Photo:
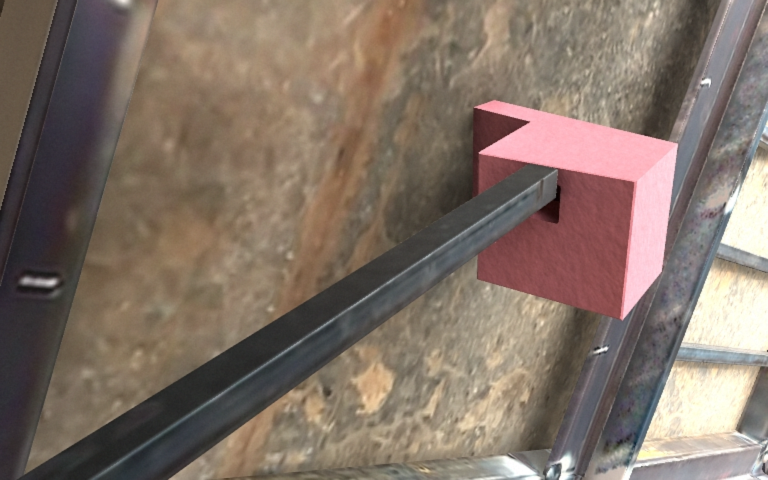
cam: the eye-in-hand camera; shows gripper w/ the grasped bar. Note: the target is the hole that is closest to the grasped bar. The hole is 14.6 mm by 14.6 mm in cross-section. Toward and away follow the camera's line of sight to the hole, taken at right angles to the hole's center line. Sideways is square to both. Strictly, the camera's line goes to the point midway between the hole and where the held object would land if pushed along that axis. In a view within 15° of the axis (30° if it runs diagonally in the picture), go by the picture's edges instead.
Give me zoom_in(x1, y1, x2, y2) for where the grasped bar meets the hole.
zoom_in(450, 80, 610, 240)
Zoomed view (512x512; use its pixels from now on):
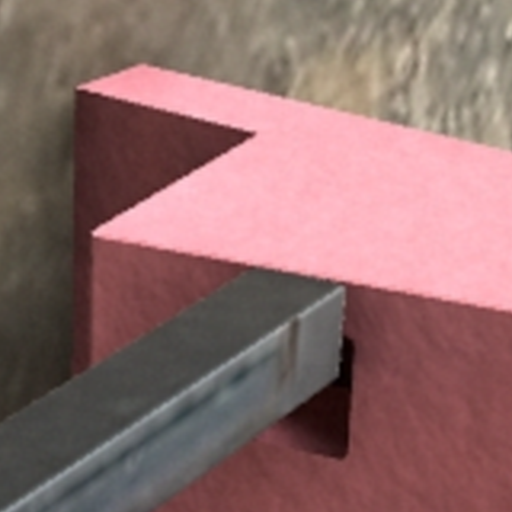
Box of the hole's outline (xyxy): [227, 313, 354, 461]
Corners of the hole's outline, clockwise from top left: (231, 313), (354, 337), (347, 461), (227, 434)
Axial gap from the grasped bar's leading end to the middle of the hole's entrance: 1.7 mm
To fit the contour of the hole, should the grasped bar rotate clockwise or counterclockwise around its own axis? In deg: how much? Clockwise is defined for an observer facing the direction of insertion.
1 degree counterclockwise
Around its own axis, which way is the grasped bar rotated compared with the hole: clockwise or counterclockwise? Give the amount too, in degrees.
1 degree clockwise
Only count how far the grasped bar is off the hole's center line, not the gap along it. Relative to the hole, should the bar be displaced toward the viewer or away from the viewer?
Away from the viewer
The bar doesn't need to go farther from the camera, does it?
Yes, it does.
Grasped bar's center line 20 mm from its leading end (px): (209, 379)
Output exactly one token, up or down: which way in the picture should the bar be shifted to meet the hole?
down
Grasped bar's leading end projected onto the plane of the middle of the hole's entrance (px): (303, 316)
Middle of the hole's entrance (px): (289, 387)
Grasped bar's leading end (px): (296, 321)
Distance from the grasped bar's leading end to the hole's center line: 8.7 mm
